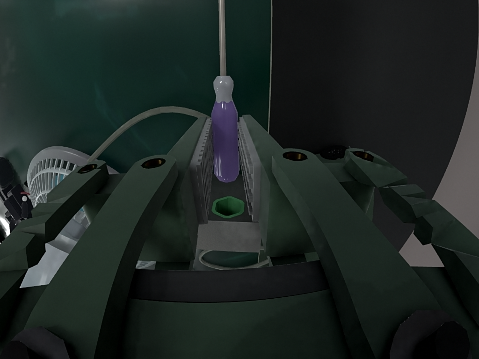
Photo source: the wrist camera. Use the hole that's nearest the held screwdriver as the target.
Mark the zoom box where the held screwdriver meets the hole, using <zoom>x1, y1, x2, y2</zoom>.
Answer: <zoom>150, 100, 350, 300</zoom>
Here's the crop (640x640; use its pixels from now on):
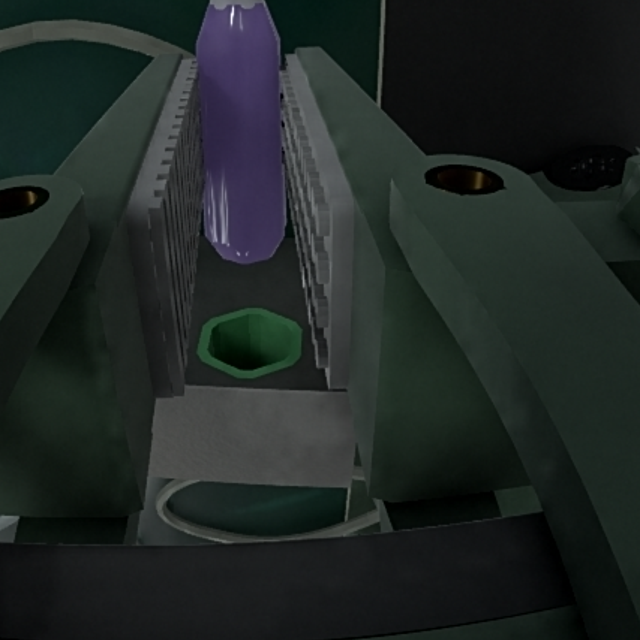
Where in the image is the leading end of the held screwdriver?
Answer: (247, 252)
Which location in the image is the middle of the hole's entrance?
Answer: (250, 340)
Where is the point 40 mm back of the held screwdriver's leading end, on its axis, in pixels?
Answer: (238, 47)
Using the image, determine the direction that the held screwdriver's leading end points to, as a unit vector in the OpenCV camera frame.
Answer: [0.02, 0.90, 0.43]
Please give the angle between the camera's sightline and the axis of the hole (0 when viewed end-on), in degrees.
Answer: 49°
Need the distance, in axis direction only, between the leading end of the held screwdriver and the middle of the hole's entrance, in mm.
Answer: 35 mm
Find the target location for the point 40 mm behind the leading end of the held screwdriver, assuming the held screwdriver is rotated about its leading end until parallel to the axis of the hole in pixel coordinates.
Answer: (241, 53)
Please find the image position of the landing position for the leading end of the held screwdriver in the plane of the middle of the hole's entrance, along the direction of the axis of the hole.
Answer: (252, 381)
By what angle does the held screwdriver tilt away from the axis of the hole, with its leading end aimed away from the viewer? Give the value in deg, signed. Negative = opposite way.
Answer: -8
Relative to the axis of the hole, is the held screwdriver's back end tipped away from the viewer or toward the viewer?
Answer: away
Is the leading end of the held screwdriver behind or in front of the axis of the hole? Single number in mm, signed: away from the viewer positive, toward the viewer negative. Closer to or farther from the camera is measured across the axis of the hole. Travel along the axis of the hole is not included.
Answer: -14
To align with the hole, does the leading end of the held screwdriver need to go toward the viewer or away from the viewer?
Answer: away
